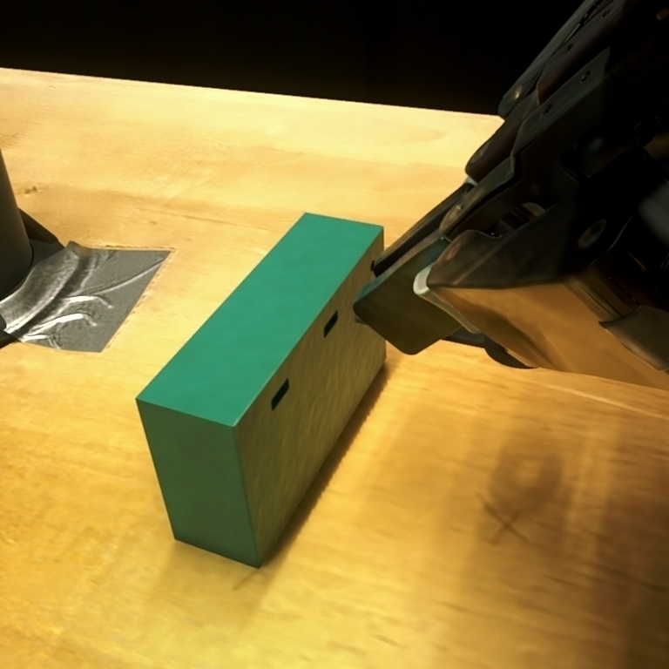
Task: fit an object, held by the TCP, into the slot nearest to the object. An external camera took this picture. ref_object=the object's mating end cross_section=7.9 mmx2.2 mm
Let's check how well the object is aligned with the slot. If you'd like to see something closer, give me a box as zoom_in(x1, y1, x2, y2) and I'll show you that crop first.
zoom_in(300, 280, 400, 380)
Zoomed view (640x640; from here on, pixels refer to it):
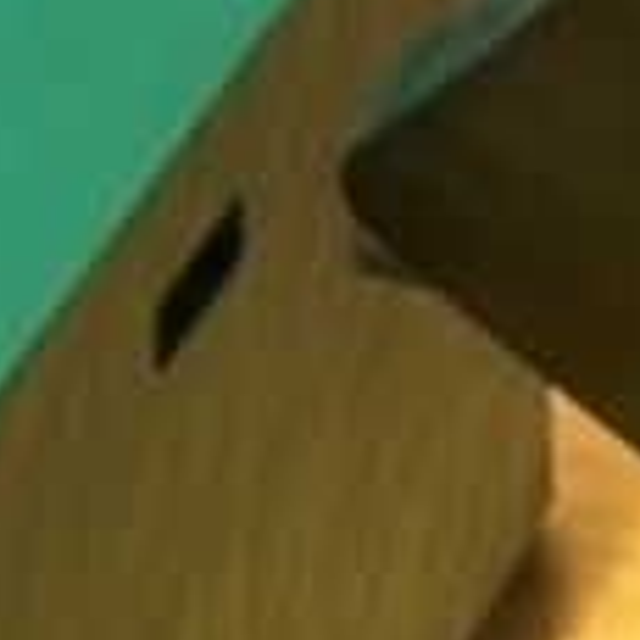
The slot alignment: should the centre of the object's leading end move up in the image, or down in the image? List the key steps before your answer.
Leading end at (384, 210), slot at (199, 282)
Gap along the axis ≈ 7.1 mm
Pushed straight in, it lands at (231, 176)
Its miss has a component of 109.6 px up in the image
Scale that way ≈ 23.52 px/mm
Offset = 109.6 / 23.52 = 4.7 mm
=> down
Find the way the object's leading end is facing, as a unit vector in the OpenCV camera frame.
[-0.91, -0.20, 0.37]
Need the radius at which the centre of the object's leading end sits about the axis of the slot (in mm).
4.8 mm
